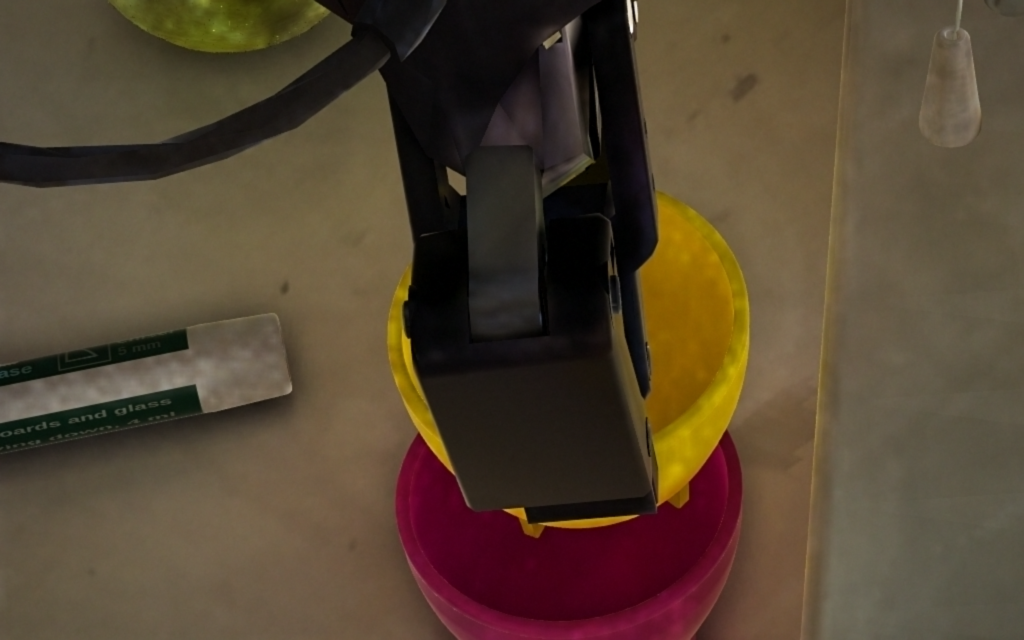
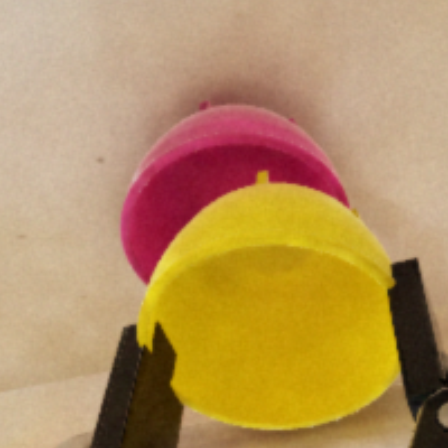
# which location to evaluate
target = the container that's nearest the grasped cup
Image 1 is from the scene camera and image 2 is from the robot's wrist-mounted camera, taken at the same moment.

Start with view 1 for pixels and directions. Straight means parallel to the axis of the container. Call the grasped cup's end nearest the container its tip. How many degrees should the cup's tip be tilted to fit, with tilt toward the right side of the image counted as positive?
-1.9°
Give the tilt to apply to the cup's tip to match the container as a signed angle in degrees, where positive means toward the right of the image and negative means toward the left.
-1.9°
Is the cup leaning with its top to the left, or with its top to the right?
Top to the left
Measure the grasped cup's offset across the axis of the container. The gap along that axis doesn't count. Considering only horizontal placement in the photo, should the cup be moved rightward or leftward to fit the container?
It should be moved leftward.
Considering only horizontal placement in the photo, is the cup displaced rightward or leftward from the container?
It's displaced rightward.
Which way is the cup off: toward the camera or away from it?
Away from the camera, 8.7 mm.
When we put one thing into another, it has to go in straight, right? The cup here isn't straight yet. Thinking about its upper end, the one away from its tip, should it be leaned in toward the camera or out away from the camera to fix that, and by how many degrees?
Out away from the camera, 4.1 degrees.
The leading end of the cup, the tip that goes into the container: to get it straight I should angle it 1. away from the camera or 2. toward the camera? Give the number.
2
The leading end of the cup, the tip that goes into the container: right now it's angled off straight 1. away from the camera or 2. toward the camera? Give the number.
1
